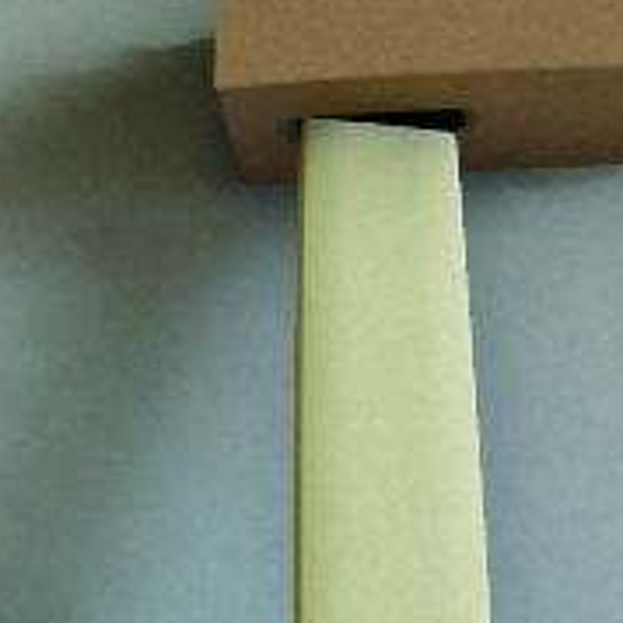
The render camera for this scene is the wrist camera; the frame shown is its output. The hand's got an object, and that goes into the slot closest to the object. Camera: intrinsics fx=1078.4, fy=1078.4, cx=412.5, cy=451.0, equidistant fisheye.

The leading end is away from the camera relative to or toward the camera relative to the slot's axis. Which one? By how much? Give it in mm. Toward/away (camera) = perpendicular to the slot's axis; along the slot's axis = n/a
Toward, 2 mm
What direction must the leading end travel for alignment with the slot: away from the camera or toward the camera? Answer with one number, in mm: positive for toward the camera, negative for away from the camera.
-2
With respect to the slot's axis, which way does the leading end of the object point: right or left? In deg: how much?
Right, 2 degrees
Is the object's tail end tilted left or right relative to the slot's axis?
Left
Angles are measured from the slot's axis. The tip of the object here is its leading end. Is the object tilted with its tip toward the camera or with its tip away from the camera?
It's tilted 9° with its tip away from the camera.
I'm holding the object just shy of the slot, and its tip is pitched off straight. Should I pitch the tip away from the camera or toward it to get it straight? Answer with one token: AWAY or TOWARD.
TOWARD
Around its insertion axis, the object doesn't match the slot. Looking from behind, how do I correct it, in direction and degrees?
Counter-clockwise by 12°
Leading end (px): (378,130)
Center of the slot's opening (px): (377,124)
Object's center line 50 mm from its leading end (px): (385,395)
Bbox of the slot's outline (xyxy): [286, 107, 467, 141]
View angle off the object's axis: 49 degrees
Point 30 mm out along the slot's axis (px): (387,284)
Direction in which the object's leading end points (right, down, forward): [-0.04, -0.91, 0.41]
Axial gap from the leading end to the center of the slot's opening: 2 mm
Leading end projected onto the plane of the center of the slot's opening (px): (377,118)
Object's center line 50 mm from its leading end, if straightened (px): (396,415)
